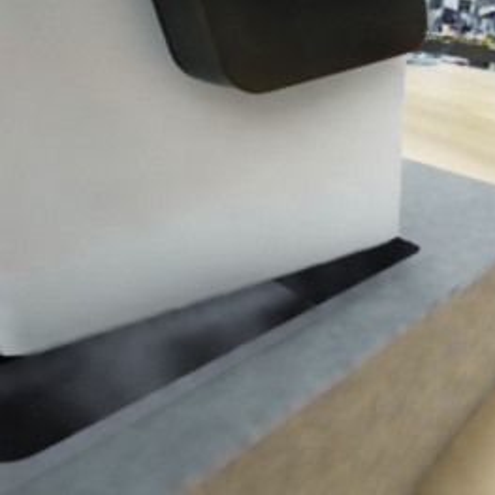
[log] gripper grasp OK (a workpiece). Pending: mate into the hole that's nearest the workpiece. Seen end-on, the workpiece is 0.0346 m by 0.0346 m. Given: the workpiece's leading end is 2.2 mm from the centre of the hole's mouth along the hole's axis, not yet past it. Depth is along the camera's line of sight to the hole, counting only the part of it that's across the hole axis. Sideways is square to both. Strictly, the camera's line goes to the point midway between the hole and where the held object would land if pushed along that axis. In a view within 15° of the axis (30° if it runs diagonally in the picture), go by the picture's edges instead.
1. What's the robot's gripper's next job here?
Twist the workpiece 12° anticlockwise, as seen from its top. Then slide it straight in.

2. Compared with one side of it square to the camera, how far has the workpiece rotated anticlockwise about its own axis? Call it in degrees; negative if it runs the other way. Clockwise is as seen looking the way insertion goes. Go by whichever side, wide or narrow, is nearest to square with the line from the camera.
+14

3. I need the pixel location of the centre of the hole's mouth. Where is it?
x=185, y=249

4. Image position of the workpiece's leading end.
x=201, y=226

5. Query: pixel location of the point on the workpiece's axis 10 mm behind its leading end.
x=191, y=146
